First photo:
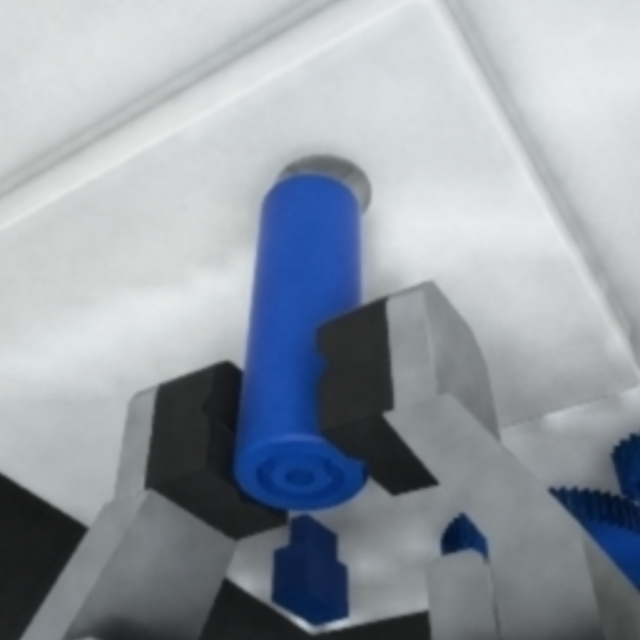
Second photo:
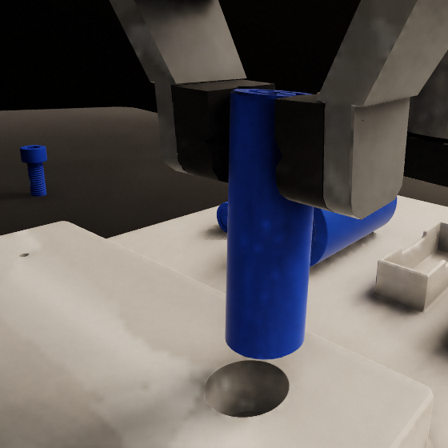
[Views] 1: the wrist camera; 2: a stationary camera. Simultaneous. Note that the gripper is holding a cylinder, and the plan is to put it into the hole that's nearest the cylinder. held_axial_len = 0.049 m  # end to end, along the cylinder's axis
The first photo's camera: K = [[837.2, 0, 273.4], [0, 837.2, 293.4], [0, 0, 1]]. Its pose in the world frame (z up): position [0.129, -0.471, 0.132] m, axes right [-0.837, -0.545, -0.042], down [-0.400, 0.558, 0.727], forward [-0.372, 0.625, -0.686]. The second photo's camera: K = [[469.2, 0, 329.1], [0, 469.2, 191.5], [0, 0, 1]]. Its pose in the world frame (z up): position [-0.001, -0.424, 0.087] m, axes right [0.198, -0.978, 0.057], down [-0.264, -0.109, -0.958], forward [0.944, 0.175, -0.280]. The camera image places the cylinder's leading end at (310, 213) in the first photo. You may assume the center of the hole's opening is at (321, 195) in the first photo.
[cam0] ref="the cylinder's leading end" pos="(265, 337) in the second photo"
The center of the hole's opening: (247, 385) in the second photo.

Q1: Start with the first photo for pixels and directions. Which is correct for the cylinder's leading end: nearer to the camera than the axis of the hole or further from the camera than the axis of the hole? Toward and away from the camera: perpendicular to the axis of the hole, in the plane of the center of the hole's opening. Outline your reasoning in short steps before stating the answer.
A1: The first photo: leading end at (310, 213), hole at (321, 195)
The second photo: leading end at (265, 337), hole at (247, 385)
Let g be the gap along the axis, d the offset away from the first photo's camera, and s the offset to the right in the first photo
s ≈ -1.9 mm
In the first photo it looks 2.8 mm out along the axis: 0.64 g + 0.77 d + 0.01 s = 2.8
In the second photo it looks 9.0 mm out along the axis: 0.78 g - 0.15 d - 0.61 s = 9.0
Solving: g = 9.3 mm, d = -4.0 mm
Answer: nearer
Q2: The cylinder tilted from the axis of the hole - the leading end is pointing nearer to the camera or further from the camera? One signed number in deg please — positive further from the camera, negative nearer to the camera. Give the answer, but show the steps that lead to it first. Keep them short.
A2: If it were straight, the cylinder would be seen about 41° from end-on
It's seen about 40° from end-on
Its rear end leans 41 - 40 = 1° nearer to the camera, so its leading end points further from the camera
Answer: 1
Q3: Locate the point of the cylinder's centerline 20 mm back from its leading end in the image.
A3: (306, 302)
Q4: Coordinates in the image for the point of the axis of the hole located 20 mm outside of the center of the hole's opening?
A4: (321, 278)
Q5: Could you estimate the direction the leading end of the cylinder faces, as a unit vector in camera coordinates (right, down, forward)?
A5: [0.06, -0.71, 0.70]
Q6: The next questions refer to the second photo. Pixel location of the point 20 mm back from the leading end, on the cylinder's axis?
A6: (269, 246)
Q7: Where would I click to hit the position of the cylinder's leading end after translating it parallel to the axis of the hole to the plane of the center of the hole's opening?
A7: (264, 375)
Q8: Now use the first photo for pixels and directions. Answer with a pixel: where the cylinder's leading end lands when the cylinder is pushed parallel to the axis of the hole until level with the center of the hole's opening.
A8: (311, 176)
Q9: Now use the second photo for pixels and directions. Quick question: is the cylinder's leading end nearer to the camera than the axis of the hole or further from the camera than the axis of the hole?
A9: further
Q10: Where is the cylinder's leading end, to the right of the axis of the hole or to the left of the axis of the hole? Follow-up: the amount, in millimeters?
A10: right, 3.5 mm
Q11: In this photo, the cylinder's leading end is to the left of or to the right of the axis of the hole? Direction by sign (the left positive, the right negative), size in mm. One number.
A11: -3.5
